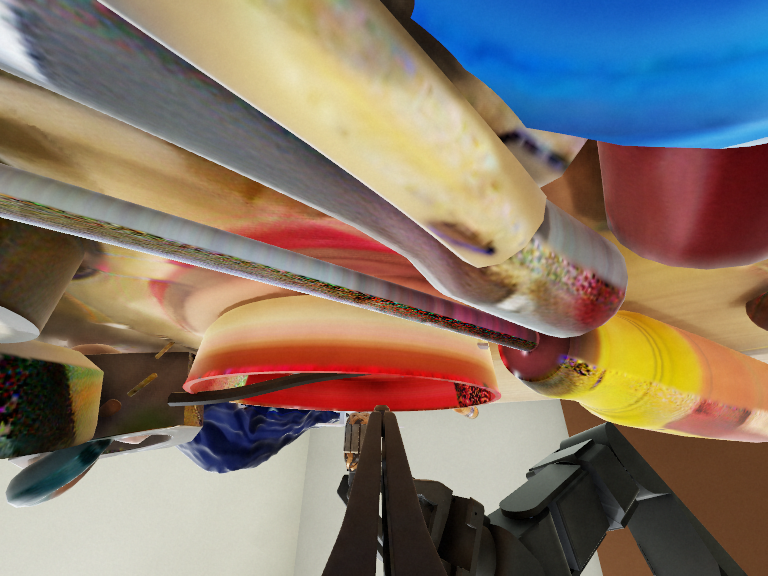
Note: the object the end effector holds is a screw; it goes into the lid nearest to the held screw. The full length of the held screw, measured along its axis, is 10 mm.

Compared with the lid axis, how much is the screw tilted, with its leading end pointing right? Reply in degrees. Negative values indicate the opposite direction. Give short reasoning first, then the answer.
Leading end at [381, 405]
10 mm back along its center line: [381, 436]
If it were straight, that would be at [381, 436]
The difference has a component of 0.2 px left
At about 2.94 px/mm, that's 0.2 / 2.94 = 0.1 mm
Its tail end leans asin(0.1 / 10) = 1° that way, so its leading end points right
Answer: 1
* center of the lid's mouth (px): [349, 399]
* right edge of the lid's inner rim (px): [486, 402]
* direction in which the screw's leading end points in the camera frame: [0.02, -0.86, 0.52]
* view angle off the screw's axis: 81°
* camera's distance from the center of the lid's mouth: 12.4 cm
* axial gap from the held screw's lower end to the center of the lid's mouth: 3.0 mm
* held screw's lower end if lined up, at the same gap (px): [349, 407]
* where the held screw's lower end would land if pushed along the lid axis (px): [381, 396]
